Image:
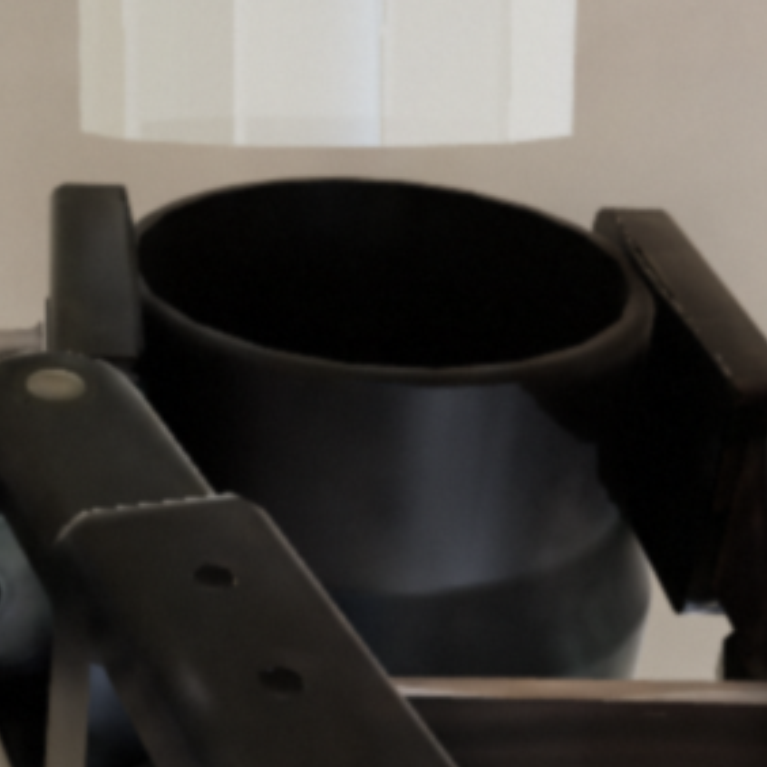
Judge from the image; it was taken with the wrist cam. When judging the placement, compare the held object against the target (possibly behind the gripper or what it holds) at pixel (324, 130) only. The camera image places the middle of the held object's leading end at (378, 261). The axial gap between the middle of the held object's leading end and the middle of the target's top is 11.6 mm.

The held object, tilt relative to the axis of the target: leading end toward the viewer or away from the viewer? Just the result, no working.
Toward

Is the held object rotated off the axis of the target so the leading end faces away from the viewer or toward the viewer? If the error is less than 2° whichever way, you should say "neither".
Toward

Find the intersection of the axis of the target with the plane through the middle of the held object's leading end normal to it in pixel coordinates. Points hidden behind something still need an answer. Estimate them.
(322, 265)

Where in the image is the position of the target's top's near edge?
(320, 147)

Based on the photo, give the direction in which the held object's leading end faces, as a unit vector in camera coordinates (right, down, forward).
[0.02, -0.93, -0.37]

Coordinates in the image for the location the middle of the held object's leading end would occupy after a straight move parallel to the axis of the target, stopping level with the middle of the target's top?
(381, 128)

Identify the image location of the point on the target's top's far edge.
(328, 116)

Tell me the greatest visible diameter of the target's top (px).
488 px

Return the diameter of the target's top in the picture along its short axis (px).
31 px

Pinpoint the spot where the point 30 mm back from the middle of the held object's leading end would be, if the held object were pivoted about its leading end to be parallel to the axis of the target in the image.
(371, 592)

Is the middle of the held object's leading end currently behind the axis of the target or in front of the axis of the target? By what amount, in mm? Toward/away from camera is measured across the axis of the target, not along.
Unclear from this view: probably between 1.0 mm in front and 14.0 mm behind. A closer look or another angle would help.
